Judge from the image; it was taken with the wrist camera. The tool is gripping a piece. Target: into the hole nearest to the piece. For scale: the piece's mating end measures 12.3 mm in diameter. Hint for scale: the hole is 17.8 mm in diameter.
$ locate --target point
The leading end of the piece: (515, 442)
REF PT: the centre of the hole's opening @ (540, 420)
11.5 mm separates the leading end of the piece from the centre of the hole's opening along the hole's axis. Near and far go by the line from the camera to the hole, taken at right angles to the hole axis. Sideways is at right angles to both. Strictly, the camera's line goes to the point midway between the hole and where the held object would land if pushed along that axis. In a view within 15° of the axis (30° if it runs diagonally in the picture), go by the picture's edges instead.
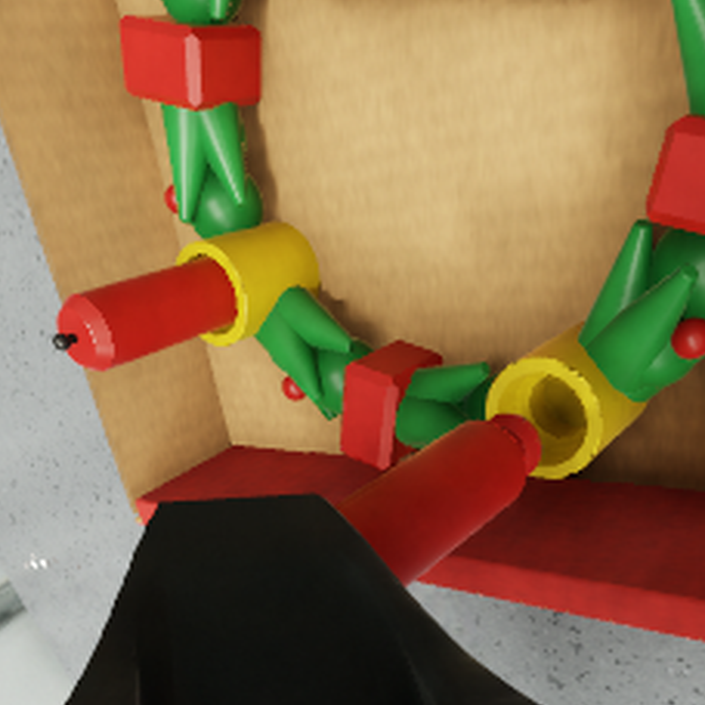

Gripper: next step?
Swing the piece's rear end 3° to the near side, pivoting on its leading end. Then slide it straight in.
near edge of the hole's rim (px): (576, 392)
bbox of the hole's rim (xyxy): [497, 372, 586, 466]
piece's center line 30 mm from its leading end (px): (417, 512)
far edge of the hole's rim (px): (507, 445)
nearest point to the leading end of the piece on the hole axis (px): (512, 442)
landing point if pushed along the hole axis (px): (543, 420)
